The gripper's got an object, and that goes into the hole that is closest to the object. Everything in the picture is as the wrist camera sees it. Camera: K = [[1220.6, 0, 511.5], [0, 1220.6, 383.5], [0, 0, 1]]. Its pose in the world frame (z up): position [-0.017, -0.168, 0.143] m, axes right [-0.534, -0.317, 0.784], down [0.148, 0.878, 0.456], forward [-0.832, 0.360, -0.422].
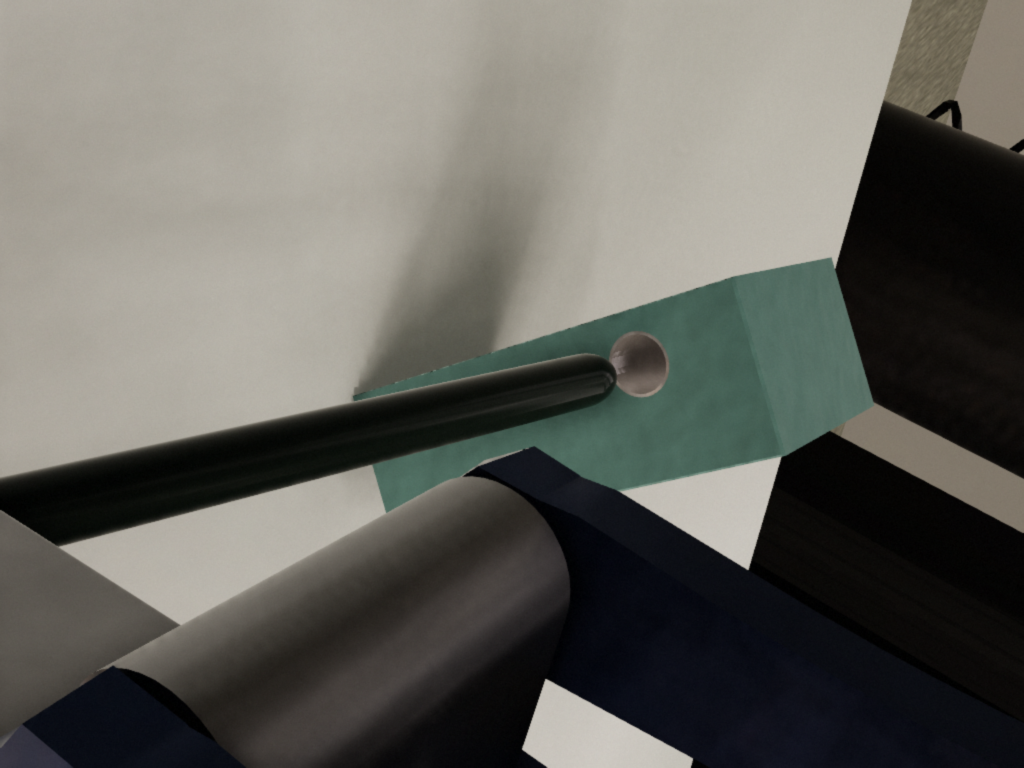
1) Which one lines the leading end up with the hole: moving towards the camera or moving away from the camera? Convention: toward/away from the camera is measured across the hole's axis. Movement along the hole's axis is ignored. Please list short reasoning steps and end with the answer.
Leading end at [609, 374], hole at [638, 364]
Gap along the axis ≈ 5.4 mm
Pushed straight in, it lands at [626, 369]
Its miss has a component of 12.8 px away from the camera
Scale that way ≈ 6.05 px/mm
Offset = 12.8 / 6.05 = 2.1 mm
=> Towards
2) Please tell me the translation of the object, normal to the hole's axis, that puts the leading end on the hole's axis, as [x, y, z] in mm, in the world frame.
[0.0, -1.6, 1.4]
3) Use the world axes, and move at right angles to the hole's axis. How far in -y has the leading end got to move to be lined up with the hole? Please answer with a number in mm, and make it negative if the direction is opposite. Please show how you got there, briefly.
Move down in the image ≈ -0.2 mm, along [0.00, 0.74, 0.67]
Move away from the camera ≈ -2.1 mm, along [0.00, 0.67, -0.74]
y: -0.2 × 0.74 + -2.1 × 0.67 = -1.6 mm
=> 1.6
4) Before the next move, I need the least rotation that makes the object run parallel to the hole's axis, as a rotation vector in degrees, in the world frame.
[0, -8, -4]
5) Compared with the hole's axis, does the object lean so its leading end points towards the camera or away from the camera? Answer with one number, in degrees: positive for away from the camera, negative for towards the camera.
-8
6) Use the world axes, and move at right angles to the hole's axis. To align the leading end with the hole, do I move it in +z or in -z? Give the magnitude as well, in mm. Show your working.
Move down in the image ≈ -0.2 mm, along [0.00, 0.74, 0.67]
Move away from the camera ≈ -2.1 mm, along [0.00, 0.67, -0.74]
z: -0.2 × 0.67 + -2.1 × -0.74 = 1.4 mm
=> +z, 1.4 mm
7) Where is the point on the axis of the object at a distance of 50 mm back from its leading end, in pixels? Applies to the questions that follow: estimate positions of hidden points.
[346, 436]
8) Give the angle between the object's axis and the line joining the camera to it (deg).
37°
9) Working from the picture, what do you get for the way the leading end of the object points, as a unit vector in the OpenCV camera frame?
[0.65, -0.15, 0.74]
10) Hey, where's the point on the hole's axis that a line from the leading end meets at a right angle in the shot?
[621, 369]
